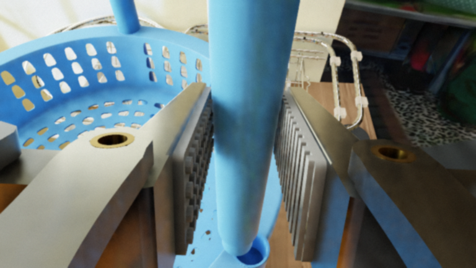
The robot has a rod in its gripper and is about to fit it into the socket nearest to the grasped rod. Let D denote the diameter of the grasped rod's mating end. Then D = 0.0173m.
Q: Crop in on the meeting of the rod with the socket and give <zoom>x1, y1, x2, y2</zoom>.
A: <zoom>170, 158, 280, 268</zoom>
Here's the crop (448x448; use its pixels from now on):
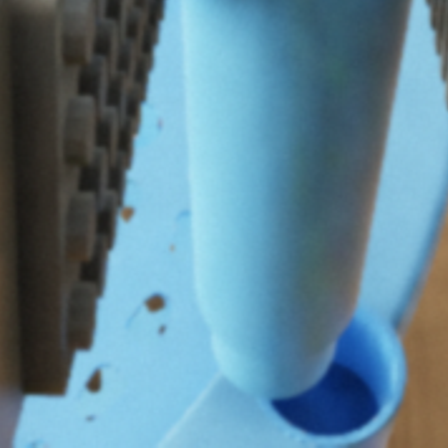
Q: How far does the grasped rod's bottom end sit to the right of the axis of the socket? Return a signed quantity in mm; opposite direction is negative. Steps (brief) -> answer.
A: Bottom at [273, 338], socket at [328, 365]
Gap along the axis ≈ 9.4 mm
Pushed straight in, it lands at [273, 361]
Its miss has a component of 55.3 px to the left
Scale that way ≈ 6.9 px/mm
Offset = 55.3 / 6.9 = 8.0 mm
Answer: -8.0
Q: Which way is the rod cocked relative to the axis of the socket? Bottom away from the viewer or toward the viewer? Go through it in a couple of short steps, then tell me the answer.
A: Bottom at [273, 338]
50 mm back along its center line: [285, 158]
If it were straight, that would be at [279, 179]
The difference has a component of 21.7 px away from the viewer
At about 8.36 px/mm, that's 21.7 / 8.36 = 2.6 mm
Its upper end leans asin(2.6 / 50) = 3° that way, so its bottom points toward the viewer
Answer: toward
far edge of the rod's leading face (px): [279, 280]
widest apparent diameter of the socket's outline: 137 px
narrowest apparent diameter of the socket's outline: 132 px
